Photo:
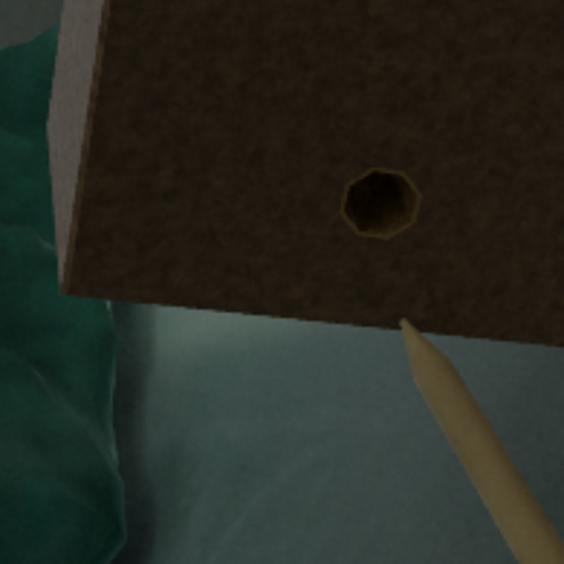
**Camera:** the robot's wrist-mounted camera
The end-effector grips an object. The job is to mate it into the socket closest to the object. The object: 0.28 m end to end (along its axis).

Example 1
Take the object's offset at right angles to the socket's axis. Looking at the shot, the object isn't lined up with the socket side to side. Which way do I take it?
Right

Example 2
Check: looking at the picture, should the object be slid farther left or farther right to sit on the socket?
Farther right

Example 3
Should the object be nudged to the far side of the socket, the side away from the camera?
Yes

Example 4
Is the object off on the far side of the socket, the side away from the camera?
No

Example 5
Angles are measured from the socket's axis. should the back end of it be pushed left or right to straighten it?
left

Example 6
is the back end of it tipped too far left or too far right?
right

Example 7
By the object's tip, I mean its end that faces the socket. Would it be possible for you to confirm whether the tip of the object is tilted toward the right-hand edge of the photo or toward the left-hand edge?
It is tilted toward the left-hand edge.

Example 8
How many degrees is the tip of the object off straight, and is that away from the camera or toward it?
2°, away from the camera

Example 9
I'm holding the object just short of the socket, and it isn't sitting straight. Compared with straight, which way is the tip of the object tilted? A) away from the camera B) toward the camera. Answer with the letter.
A
